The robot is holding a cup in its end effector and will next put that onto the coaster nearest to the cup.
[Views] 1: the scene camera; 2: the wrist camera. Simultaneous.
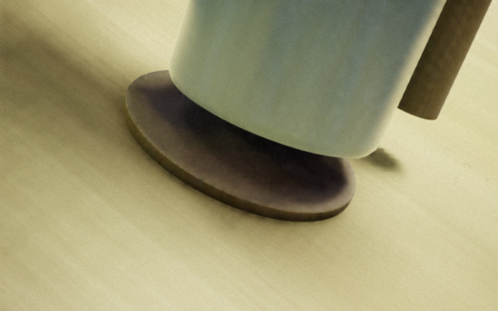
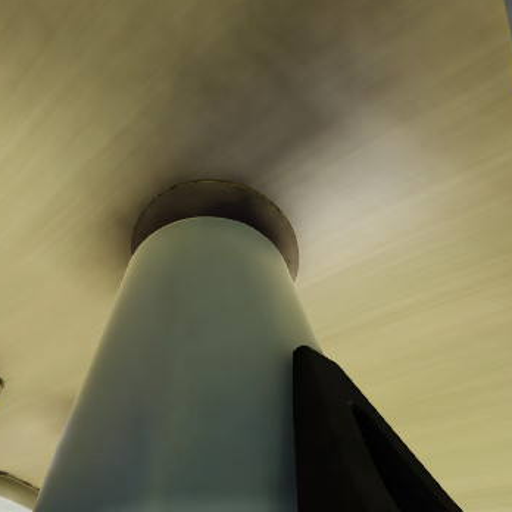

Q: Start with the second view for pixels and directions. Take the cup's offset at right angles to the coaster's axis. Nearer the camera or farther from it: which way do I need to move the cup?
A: Nearer the camera.

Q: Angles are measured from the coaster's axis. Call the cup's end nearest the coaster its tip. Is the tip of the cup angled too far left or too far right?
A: Too far left
